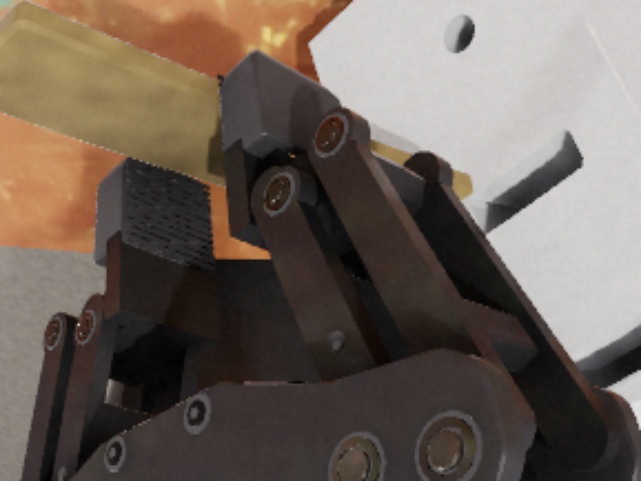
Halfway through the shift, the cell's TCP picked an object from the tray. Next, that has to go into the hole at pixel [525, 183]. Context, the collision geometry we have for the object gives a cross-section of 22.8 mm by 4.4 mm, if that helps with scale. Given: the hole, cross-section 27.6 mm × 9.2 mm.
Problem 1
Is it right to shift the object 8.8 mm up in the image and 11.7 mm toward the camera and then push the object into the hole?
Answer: Not yet. Swing the object's back end 3° down in the image, pivoting on its leading end. Twist it 9° counterclockwise, as seen from its back end. Then make that move, and push it straight in.
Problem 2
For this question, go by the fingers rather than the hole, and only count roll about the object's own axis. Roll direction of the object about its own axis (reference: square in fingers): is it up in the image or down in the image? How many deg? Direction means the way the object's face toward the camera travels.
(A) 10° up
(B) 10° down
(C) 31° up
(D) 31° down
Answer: B
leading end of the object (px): [431, 205]
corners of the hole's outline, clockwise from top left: [468, 200], [567, 126], [586, 163], [483, 237]
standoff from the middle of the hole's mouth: 13.1 mm
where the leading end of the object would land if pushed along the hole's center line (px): [471, 214]
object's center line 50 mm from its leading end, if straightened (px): [231, 159]
